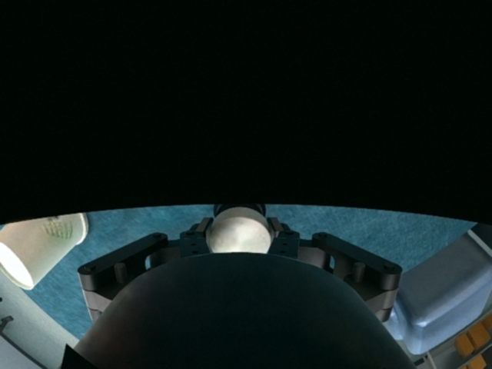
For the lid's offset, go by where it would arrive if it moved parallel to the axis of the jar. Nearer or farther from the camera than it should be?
farther
